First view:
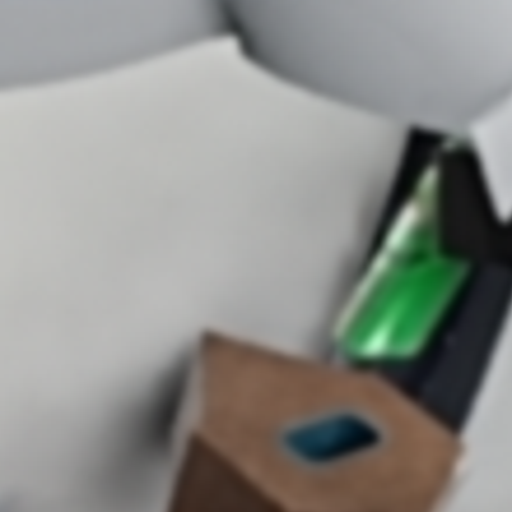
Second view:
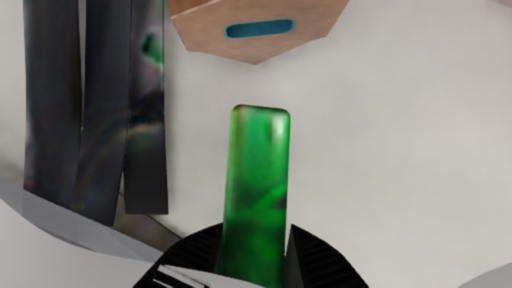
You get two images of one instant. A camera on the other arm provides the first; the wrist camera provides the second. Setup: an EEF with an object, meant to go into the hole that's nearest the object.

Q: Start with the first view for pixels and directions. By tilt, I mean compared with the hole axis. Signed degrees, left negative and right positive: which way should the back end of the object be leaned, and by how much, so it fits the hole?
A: -11°

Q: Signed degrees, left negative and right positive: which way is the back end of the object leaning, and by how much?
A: +11°

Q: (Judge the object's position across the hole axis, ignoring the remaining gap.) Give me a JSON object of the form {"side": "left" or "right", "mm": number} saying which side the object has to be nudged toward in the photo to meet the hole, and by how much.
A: {"side": "left", "mm": 2}

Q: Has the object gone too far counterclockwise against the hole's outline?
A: No

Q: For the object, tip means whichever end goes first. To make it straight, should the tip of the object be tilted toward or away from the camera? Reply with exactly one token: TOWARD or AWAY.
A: AWAY

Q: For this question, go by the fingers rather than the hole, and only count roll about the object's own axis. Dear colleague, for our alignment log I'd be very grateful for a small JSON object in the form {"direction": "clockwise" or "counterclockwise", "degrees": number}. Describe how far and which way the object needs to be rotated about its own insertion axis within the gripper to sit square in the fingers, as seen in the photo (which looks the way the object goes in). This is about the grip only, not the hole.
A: {"direction": "counterclockwise", "degrees": 7}

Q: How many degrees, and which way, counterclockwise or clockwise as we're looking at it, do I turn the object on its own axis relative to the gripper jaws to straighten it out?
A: 7 degrees counterclockwise

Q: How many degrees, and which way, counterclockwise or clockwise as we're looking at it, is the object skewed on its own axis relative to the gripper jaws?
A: 7 degrees clockwise

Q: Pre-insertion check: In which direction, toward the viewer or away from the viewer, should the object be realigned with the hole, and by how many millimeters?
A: Toward the viewer, 2 mm

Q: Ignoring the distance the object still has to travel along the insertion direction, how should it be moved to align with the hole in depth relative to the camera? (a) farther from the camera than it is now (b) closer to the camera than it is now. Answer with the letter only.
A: b

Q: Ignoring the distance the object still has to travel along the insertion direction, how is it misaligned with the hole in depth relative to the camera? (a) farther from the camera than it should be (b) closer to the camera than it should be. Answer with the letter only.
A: a
